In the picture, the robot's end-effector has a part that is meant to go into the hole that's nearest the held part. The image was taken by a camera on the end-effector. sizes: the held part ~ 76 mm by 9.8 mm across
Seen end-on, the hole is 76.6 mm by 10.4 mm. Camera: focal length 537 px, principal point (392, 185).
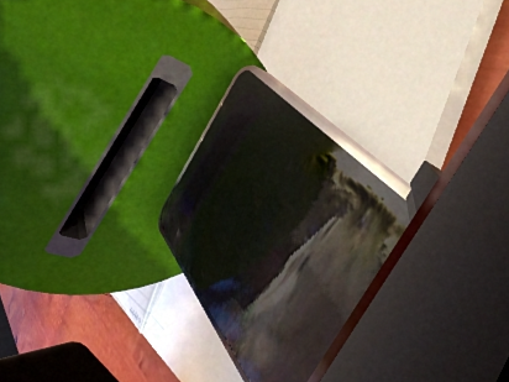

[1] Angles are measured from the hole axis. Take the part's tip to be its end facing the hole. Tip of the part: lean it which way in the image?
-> Right

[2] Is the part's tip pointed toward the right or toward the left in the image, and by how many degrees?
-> Toward the left, 6.9°

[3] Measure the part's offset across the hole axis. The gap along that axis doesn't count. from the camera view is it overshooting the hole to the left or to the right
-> to the right

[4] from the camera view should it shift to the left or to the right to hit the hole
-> to the left

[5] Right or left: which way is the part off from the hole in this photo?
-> It's off to the right.

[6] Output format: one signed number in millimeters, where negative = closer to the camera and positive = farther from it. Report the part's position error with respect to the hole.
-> -1

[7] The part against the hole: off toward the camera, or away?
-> toward the camera

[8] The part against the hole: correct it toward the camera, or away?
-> away
